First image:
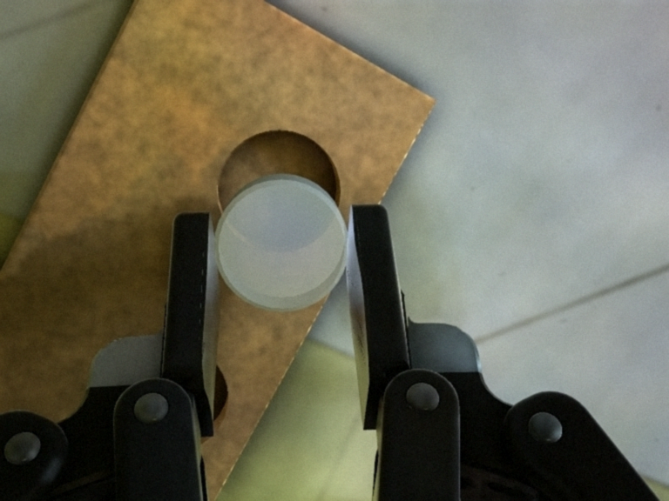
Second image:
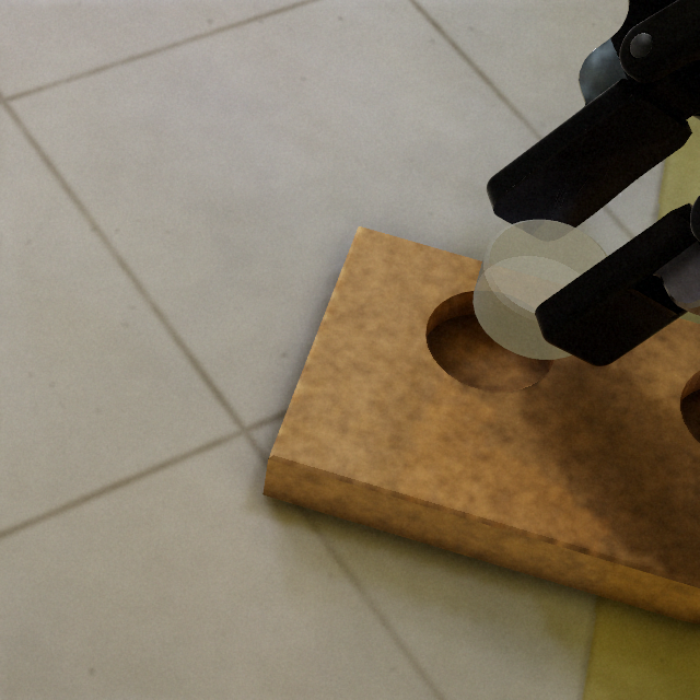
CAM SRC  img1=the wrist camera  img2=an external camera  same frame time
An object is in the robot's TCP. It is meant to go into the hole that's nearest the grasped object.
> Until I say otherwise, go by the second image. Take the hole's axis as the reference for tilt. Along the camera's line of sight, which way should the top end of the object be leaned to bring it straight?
Away from the camera
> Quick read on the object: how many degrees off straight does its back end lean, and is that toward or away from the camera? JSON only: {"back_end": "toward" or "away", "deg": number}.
{"back_end": "toward", "deg": 3}
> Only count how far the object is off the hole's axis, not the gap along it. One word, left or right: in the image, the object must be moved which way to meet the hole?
left
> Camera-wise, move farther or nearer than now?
Nearer
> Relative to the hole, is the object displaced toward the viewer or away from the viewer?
Away from the viewer
